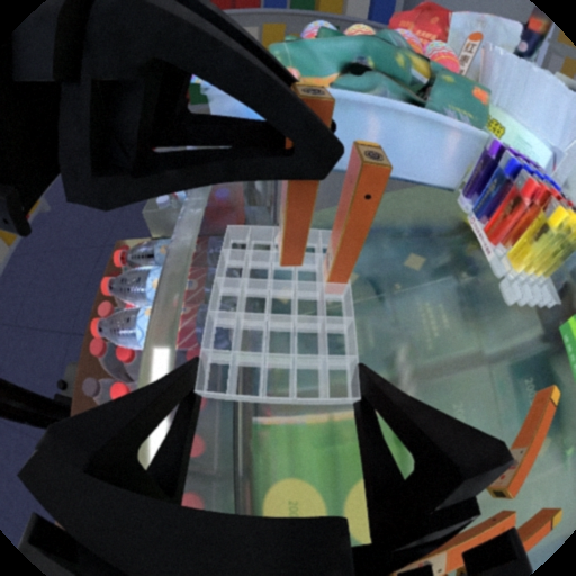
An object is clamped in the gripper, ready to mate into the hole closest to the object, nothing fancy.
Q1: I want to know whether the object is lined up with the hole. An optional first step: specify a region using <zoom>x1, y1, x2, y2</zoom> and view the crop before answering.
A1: <zoom>200, 140, 370, 310</zoom>
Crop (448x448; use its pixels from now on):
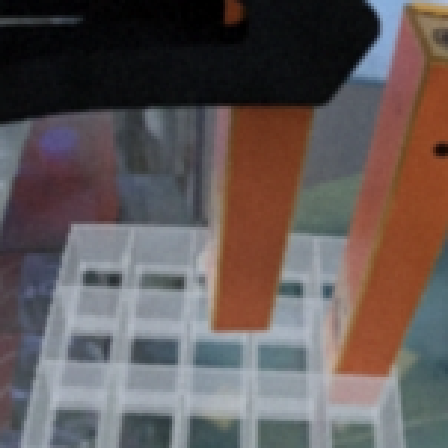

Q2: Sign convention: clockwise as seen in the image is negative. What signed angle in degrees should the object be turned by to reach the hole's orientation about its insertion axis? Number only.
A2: -6.5

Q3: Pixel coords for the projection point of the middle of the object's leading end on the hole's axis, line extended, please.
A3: [221, 307]

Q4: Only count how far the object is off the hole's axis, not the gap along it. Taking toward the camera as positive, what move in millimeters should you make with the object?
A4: 3 mm

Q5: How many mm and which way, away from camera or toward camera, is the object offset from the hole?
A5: 3 mm away from the camera.

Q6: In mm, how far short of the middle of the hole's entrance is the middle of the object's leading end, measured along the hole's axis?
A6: 7 mm

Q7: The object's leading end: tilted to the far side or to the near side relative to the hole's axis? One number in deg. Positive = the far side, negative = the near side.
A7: +0.7

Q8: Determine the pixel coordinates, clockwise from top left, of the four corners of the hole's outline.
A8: [190, 293], [253, 297], [252, 369], [184, 366]

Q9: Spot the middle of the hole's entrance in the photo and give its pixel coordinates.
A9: [220, 330]

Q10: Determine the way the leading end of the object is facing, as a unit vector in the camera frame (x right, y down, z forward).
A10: [-0.08, 0.53, 0.84]

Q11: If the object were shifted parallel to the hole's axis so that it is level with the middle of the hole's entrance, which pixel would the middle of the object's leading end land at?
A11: [233, 320]

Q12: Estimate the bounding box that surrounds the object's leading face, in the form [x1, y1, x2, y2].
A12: [204, 264, 269, 334]

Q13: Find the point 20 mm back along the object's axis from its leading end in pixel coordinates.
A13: [246, 224]

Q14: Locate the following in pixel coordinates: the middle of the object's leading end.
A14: [236, 297]

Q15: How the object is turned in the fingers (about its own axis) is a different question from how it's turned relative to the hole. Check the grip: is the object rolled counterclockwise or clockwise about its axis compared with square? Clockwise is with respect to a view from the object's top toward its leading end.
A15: Counterclockwise

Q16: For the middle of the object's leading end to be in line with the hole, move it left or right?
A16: Left

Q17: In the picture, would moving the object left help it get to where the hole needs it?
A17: Yes

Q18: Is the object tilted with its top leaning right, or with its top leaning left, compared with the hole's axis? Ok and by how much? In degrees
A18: 1.2° right

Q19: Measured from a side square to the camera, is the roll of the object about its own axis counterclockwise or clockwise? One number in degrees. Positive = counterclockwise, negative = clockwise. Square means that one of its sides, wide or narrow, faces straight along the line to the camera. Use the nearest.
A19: +11.0
